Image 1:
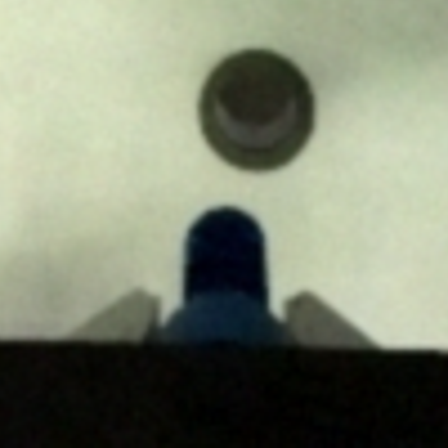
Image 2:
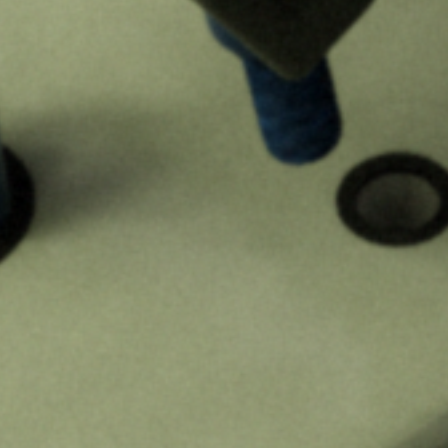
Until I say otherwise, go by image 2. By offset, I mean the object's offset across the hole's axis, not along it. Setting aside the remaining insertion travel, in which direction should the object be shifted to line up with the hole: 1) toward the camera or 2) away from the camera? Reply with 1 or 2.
2

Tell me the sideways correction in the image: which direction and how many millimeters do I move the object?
Right, 9 mm

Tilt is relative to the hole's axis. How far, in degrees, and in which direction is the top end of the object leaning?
7° to the left

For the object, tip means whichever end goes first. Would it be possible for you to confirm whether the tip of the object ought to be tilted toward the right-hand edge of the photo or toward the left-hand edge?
It ought to be tilted toward the left-hand edge.

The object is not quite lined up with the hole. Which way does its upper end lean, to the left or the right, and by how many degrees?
To the left, 7°
